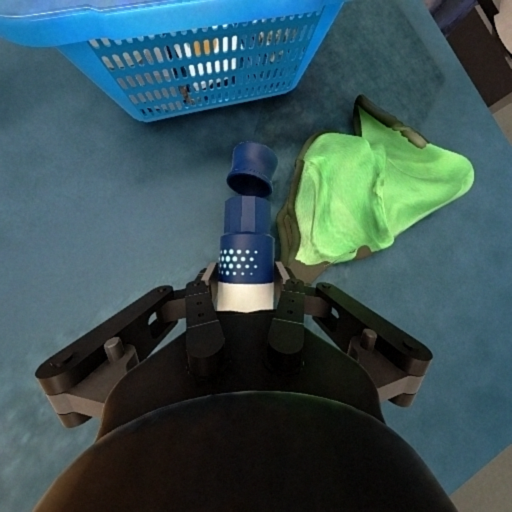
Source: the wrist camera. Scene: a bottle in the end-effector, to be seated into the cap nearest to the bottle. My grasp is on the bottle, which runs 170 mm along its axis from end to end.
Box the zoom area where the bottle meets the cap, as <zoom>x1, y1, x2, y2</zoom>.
<zoom>120, 110, 360, 350</zoom>
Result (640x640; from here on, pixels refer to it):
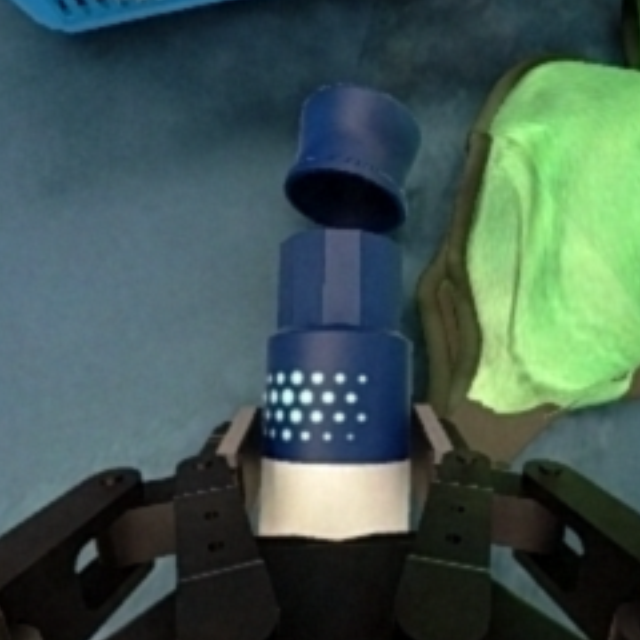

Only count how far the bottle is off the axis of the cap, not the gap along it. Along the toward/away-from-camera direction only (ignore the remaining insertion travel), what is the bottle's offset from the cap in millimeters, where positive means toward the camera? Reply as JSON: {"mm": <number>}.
{"mm": 17.7}

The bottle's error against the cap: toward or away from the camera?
Toward

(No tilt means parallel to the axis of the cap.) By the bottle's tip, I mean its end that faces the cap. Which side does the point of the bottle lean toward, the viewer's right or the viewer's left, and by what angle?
The viewer's left, 11°

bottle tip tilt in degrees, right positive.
-11

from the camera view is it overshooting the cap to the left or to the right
to the right

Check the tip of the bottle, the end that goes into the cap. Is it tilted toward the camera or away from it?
Toward the camera

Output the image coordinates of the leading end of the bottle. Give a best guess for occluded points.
(341, 251)

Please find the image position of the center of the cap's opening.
(345, 206)

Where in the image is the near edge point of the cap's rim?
(351, 176)

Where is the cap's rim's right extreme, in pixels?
(399, 221)

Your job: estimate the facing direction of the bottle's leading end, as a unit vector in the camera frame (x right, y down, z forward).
[0.02, -1.00, 0.04]

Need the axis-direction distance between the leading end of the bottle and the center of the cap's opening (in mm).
24.8

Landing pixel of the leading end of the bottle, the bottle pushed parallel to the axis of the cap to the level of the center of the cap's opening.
(356, 184)
